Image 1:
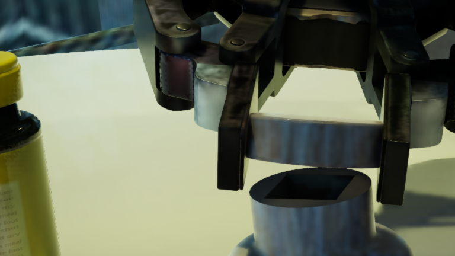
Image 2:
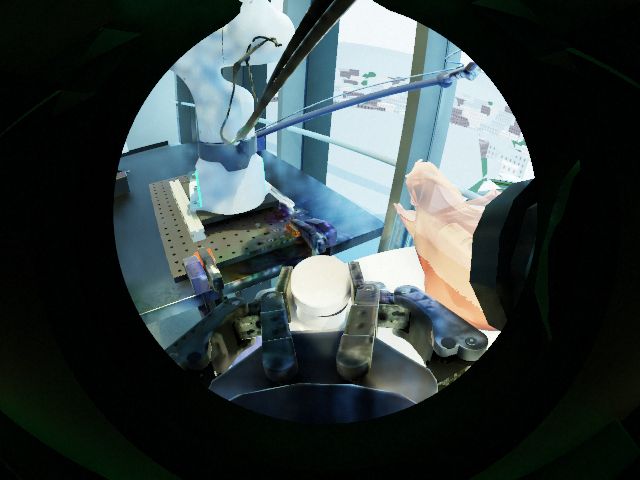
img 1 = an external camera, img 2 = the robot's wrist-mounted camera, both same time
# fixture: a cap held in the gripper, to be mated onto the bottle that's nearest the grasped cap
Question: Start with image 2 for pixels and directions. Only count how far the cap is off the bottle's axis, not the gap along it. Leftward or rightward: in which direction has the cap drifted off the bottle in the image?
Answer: Leftward
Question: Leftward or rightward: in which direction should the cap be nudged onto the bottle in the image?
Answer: Rightward
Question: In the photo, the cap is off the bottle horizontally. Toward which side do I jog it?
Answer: The right side
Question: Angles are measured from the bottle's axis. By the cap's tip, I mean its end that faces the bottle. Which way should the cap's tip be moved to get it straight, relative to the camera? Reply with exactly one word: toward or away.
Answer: toward
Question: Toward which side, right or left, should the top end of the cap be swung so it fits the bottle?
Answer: right
